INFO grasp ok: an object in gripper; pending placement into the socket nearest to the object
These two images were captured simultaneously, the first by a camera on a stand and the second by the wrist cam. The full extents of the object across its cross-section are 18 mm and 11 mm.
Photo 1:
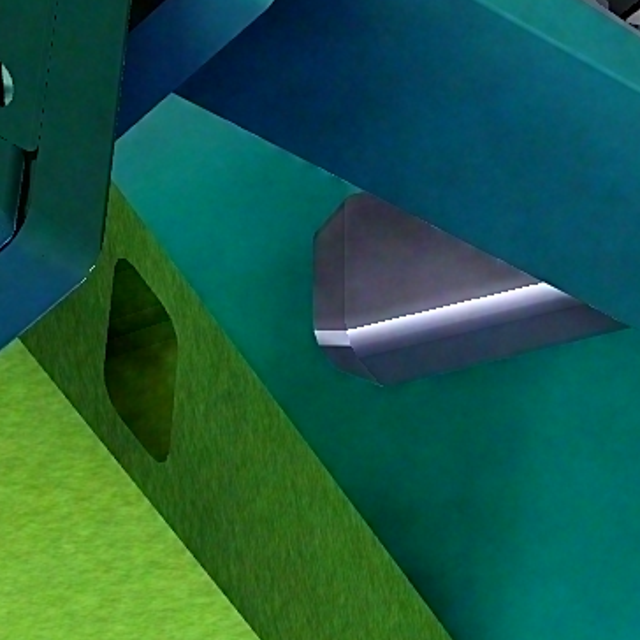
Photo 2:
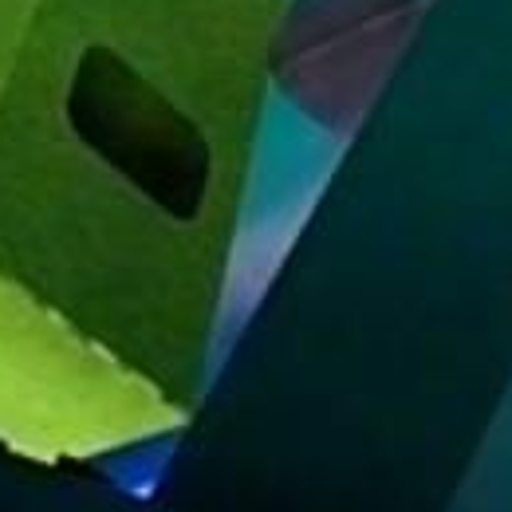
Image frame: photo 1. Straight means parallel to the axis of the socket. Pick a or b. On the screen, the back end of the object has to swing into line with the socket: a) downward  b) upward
b

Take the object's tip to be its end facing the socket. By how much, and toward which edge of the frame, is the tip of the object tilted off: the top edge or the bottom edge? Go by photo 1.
3° toward the top edge

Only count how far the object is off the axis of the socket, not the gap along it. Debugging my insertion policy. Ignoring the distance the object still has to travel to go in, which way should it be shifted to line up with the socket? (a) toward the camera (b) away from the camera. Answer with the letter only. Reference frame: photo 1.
b

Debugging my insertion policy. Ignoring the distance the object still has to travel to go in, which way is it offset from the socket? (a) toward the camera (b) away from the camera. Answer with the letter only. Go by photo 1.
a

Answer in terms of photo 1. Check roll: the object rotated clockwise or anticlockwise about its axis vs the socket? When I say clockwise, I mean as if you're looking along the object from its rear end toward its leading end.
anticlockwise

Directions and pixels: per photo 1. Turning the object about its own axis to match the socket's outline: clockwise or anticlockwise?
clockwise
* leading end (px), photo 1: [330, 300]
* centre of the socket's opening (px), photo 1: [141, 359]
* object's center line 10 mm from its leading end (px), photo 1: [426, 276]
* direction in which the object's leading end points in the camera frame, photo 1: [-0.93, 0.21, 0.32]
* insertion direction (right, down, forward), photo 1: [-0.91, 0.27, 0.32]
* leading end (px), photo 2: [313, 87]
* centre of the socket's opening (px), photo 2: [141, 132]
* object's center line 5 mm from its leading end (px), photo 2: [354, 68]
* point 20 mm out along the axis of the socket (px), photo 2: [283, 61]
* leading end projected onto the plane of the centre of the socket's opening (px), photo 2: [154, 164]
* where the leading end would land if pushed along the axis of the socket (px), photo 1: [128, 365]
